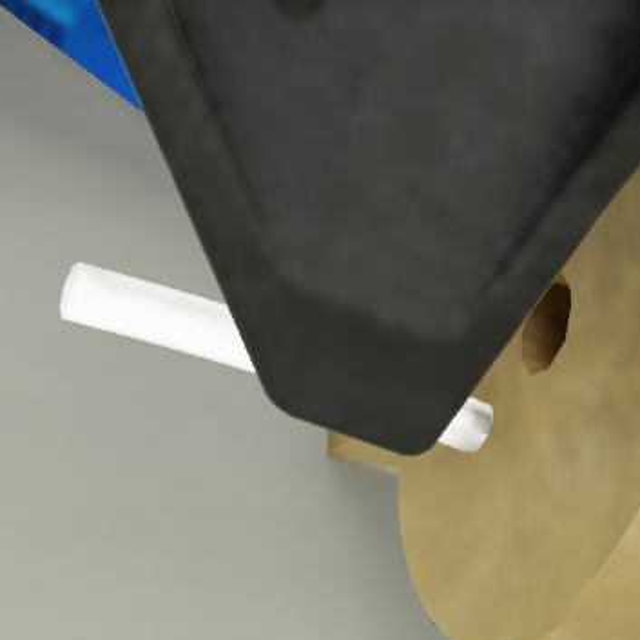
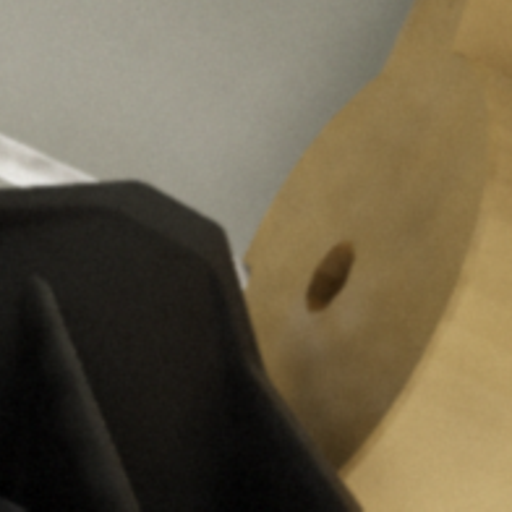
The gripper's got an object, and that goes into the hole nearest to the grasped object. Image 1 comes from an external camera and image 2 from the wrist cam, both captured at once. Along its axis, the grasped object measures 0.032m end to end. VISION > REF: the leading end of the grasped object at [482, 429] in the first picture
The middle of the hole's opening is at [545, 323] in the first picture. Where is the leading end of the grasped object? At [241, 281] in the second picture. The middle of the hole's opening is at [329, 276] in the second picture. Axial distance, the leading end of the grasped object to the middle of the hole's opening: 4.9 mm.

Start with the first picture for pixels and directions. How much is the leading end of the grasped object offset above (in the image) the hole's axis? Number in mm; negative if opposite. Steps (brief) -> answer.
Leading end at [482, 429], hole at [545, 323]
Gap along the axis ≈ 4.9 mm
Pushed straight in, it lands at [538, 446]
Its miss has a component of 119.5 px toward the bottom of the picture
Scale that way ≈ 12.86 px/mm
Offset = 119.5 / 12.86 = 9.3 mm
Answer: -9.3
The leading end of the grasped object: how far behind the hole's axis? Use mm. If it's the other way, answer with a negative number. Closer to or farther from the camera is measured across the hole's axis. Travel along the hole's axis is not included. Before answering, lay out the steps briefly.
The first picture: leading end at [482, 429], hole at [545, 323]
The second picture: leading end at [241, 281], hole at [329, 276]
Let g be the gap along the axis, d the offset away from the first picture's camera, and s the offset downward in the first picture
s ≈ 9.3 mm
In the first picture it looks 2.1 mm out along the axis: 0.91 g + 0.42 d - 0.01 s = 2.1
In the second picture it looks 4.8 mm across the axis (down is positive): -1.0 d - 0.05 s = 4.8
Solving: g = 4.8 mm, d = -5.3 mm
Answer: -5.3
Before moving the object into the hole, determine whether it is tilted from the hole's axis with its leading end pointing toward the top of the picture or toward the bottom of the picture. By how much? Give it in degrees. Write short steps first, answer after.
Leading end at [482, 429]
30 mm back along its center line: [91, 296]
If it were straight, that would be at [87, 316]
The difference has a component of 19.6 px toward the top of the picture
At about 14.77 px/mm, that's 19.6 / 14.77 = 1.3 mm
Its back end leans asin(1.3 / 30) = 2° that way, so its leading end points toward the bottom of the picture
Answer: down, 2 deg
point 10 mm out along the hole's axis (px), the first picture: [431, 285]
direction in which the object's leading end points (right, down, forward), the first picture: [0.82, 0.28, 0.51]
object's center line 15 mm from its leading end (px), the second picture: [123, 219]
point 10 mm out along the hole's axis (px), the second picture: [247, 234]
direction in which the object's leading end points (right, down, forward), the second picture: [0.85, 0.47, 0.23]
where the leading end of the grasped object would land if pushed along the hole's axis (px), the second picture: [279, 300]
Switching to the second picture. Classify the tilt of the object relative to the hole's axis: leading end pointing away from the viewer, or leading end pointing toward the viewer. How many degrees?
away, 3 deg
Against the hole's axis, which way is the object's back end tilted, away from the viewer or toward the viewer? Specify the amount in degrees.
toward, 3 deg
